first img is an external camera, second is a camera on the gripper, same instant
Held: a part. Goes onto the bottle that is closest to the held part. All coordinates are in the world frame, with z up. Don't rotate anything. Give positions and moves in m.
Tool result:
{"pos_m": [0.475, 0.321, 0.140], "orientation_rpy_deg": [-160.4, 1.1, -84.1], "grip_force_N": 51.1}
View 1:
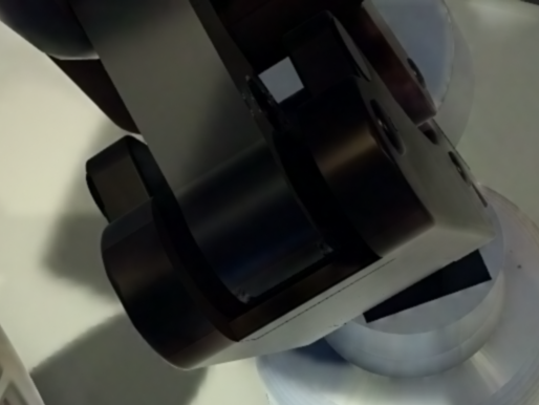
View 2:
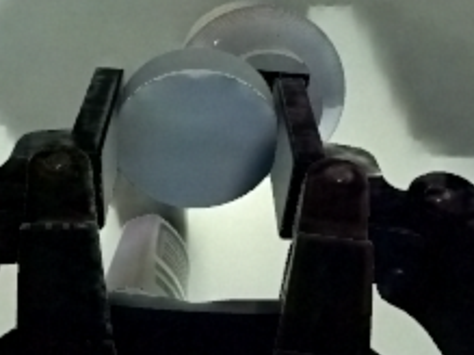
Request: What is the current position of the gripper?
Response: [0.475, 0.321, 0.140]
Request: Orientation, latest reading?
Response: [-160.4, 1.1, -84.1]
